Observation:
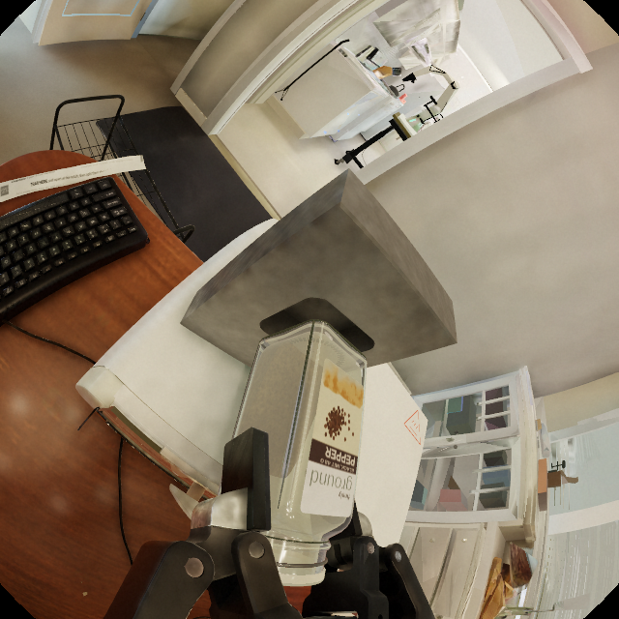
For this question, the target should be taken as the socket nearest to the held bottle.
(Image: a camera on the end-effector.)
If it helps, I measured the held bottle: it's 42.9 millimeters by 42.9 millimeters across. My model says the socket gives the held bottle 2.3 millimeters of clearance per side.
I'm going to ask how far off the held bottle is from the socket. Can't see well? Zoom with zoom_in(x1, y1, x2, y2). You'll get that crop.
zoom_in(120, 259, 480, 619)
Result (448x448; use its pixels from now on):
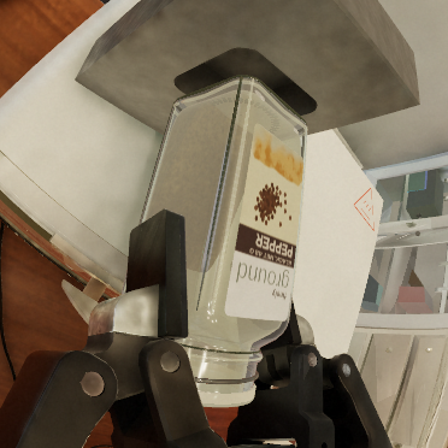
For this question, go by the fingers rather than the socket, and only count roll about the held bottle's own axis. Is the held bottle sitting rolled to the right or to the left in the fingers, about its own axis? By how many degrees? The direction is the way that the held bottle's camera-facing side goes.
Right, 7°
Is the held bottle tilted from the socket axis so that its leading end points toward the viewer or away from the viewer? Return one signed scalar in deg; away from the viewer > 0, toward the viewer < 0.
+2
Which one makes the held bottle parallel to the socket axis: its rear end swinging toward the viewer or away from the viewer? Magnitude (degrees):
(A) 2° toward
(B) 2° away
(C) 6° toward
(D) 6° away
B
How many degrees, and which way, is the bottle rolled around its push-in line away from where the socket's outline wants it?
5° clockwise.
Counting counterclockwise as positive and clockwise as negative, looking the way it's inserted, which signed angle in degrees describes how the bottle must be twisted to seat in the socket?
5°
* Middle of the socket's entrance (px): [244, 95]
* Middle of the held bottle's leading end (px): [241, 112]
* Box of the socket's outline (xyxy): [166, 41, 325, 131]
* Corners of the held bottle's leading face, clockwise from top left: [168, 98], [250, 66], [313, 124], [234, 144]
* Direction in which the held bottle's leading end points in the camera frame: [0.16, -0.76, 0.63]
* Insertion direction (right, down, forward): [0.20, -0.78, 0.60]
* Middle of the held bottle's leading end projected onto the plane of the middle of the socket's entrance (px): [244, 96]
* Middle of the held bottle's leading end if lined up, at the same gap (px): [240, 111]
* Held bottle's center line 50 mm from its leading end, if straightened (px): [212, 235]
